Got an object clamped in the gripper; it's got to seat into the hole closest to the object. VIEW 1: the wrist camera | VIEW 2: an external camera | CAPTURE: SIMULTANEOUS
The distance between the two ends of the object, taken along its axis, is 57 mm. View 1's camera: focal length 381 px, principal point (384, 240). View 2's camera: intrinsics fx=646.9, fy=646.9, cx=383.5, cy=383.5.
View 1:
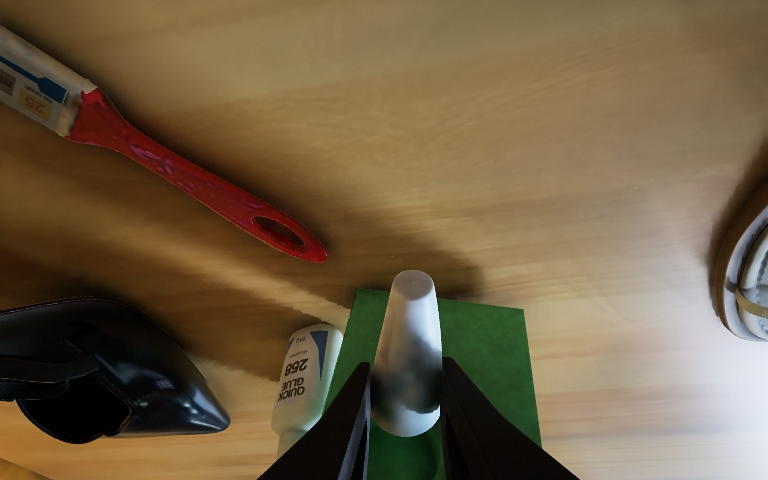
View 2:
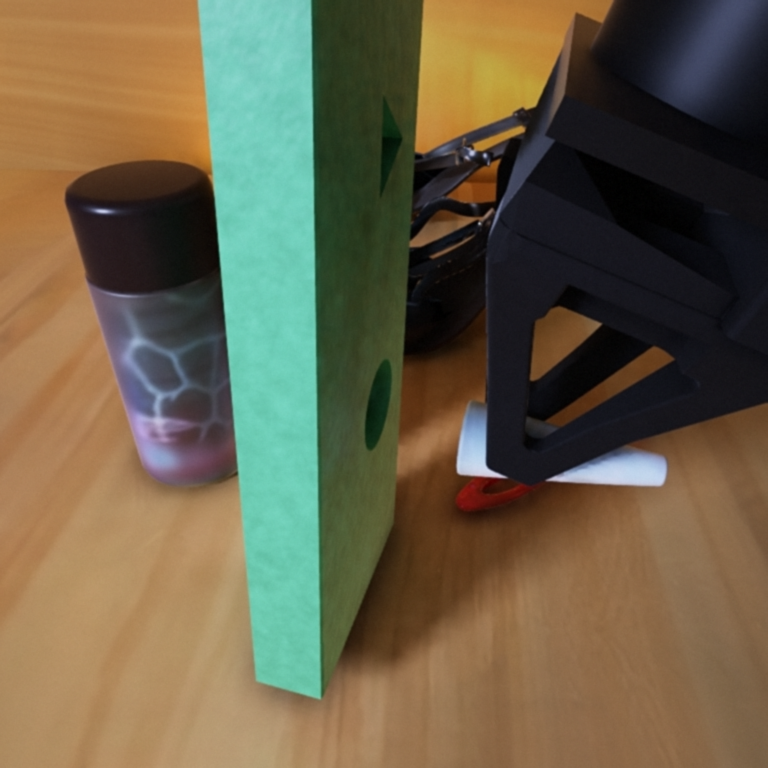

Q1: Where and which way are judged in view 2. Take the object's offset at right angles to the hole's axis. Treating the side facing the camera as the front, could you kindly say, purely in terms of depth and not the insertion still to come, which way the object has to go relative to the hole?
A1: Toward the front
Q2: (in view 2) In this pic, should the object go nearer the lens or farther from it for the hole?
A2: Nearer
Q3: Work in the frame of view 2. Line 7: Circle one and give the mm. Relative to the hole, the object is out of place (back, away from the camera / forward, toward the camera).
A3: Back, away from the camera, 2.8 mm
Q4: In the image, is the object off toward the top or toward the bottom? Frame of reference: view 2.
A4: Bottom
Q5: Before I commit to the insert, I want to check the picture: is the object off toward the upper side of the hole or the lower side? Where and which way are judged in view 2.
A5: It's off toward the lower side in the picture.
